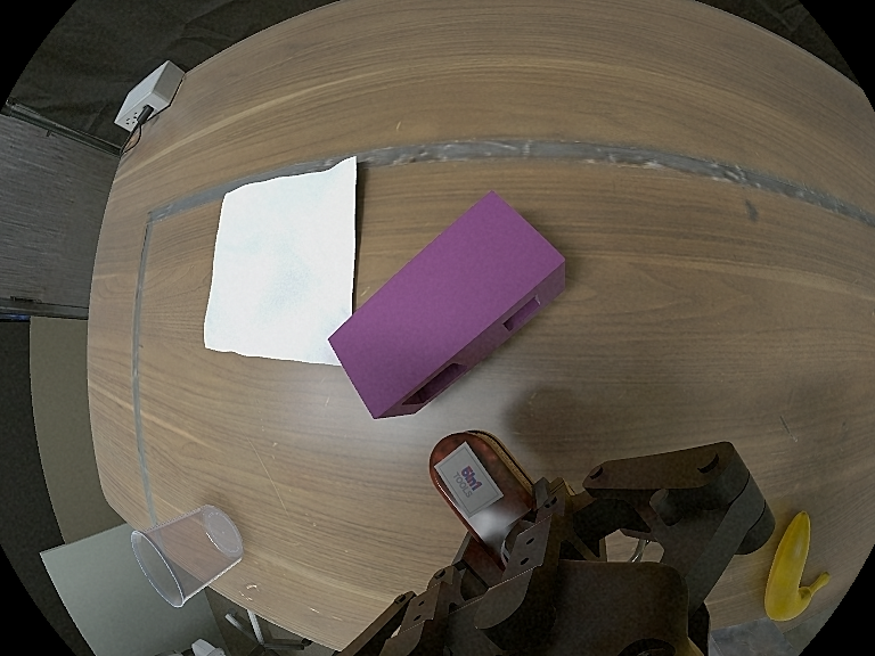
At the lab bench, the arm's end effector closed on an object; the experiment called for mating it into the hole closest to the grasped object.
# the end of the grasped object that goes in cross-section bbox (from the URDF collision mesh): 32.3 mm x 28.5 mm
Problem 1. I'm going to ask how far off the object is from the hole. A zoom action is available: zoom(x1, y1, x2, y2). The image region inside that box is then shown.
zoom(260, 350, 510, 600)
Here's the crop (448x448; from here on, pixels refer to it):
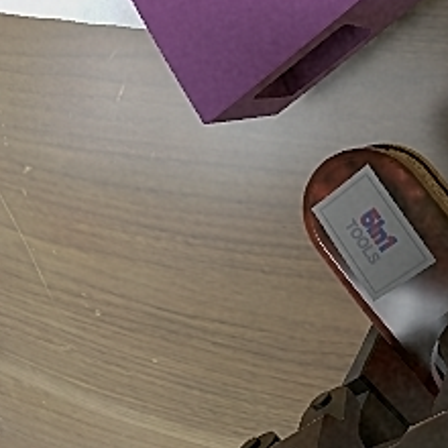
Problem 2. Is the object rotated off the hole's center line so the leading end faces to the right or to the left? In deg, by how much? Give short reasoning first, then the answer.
Leading end at (339, 157)
30 mm back along its center line: (409, 245)
If it were straight, that would be at (404, 248)
The difference has a component of 6.1 px to the right
At about 3.87 px/mm, that's 6.1 / 3.87 = 1.6 mm
Its rear end leans asin(1.6 / 30) = 3° that way, so its leading end points to the left
Final answer: 3 degrees left
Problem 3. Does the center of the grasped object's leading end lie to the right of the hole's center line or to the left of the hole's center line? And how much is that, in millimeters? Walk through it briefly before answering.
Leading end at (339, 157), hole at (315, 63)
Gap along the axis ≈ 27.3 mm
Pushed straight in, it lands at (282, 76)
Its miss has a component of 34.6 px to the left
Scale that way ≈ 3.52 px/mm
Offset = 34.6 / 3.52 = 9.8 mm
Final answer: 9.8 mm left
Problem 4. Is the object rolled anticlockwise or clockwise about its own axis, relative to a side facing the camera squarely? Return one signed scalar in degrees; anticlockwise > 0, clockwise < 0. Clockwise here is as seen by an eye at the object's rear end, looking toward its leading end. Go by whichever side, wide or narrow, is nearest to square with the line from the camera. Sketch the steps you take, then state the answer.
Across its leading end, its midline runs from (321, 172) to (357, 142)
Square to the camera, that would run from (319, 172) to (358, 142)
So it's rolled about 18° anticlockwise
Final answer: 18
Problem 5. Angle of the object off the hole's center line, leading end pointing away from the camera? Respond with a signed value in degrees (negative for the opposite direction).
4
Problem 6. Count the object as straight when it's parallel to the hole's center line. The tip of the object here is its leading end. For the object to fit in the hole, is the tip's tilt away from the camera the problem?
Yes
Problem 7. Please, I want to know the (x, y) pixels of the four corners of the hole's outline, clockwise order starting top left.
(249, 100), (344, 22), (375, 30), (293, 96)
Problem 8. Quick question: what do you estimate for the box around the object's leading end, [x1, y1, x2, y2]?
[301, 140, 371, 178]
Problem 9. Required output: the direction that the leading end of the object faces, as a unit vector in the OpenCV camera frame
[-0.60, -0.69, 0.41]
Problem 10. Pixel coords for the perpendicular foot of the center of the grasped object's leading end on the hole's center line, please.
(370, 139)
